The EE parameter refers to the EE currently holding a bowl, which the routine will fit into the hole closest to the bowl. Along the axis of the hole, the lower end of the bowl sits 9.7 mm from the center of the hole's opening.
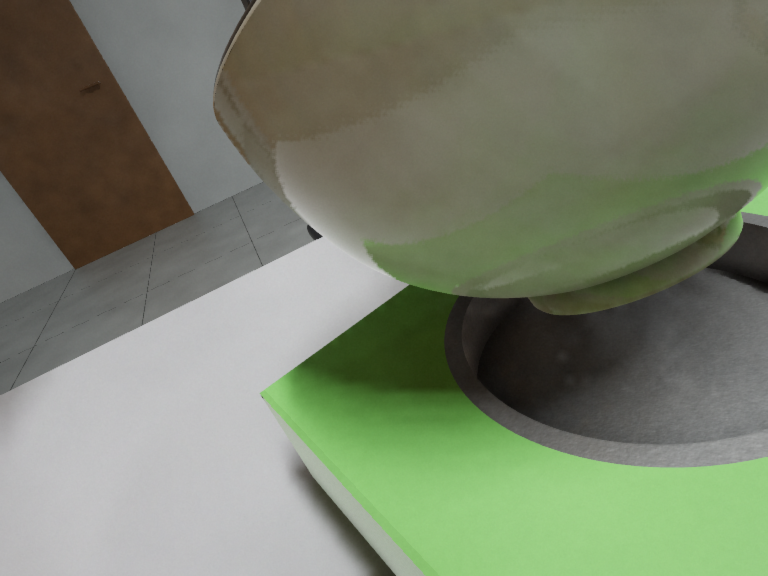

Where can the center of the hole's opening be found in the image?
[632, 302]

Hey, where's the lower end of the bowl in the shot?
[628, 264]

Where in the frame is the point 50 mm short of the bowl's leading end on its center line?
[518, 37]

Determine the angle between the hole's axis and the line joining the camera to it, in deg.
53°

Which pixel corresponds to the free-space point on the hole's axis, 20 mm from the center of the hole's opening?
[622, 220]

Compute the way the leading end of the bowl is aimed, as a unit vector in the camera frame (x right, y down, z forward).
[0.49, 0.86, 0.15]

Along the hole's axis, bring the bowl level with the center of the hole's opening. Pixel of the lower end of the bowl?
[632, 302]

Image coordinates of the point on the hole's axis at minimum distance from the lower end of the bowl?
[627, 264]

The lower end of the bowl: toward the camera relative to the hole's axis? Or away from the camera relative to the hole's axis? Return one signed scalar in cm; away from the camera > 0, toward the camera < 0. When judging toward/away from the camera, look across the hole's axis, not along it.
0.0

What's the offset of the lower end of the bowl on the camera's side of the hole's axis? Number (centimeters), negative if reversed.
0.0

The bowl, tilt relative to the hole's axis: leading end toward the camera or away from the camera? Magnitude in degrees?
Toward, 14°

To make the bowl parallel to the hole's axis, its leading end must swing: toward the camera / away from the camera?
Away
